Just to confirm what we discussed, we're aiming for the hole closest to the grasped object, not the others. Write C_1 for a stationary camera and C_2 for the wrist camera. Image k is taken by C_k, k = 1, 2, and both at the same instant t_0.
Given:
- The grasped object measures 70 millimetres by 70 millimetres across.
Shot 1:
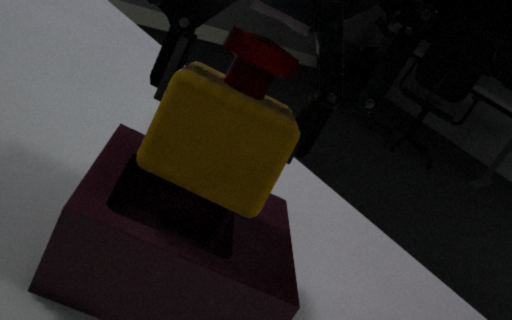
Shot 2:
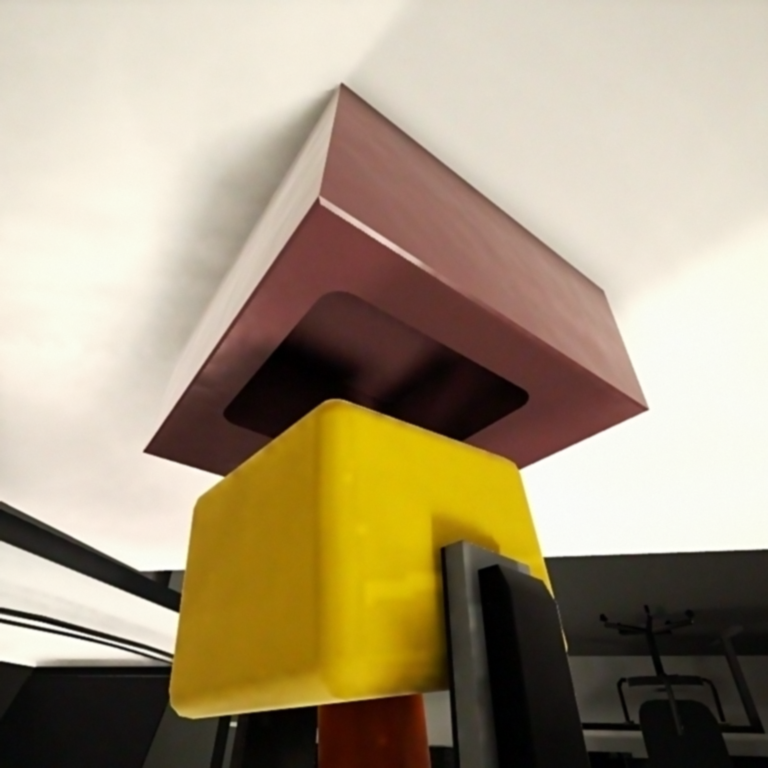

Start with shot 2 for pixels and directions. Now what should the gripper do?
Tilt the grasped object's back end 7° left and 4° to the near side, pivoting on its leading end. Turn it 5° counterclockwise, as seen from its back end. Shift the grasped object 3.1 mm right and 3.4 mm to the near side. Then guide it straight in.
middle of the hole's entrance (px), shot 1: [178, 202]
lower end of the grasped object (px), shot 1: [200, 176]
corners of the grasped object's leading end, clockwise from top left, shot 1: [158, 139], [252, 183], [251, 221], [134, 167]
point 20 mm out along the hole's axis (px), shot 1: [192, 174]
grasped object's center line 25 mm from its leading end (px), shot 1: [219, 138]
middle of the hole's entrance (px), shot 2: [370, 408]
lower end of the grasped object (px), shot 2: [356, 474]
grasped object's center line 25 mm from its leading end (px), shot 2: [361, 563]
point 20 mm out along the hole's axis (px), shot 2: [367, 465]
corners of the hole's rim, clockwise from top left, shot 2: [332, 282], [538, 397], [392, 481], [216, 418]
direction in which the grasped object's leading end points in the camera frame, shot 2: [-0.09, -0.83, 0.55]
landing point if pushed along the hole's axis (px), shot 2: [360, 413]
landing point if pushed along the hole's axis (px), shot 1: [185, 205]
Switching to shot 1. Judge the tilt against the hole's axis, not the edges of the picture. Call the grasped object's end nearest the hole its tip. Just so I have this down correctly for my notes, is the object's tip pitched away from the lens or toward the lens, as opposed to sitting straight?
Toward
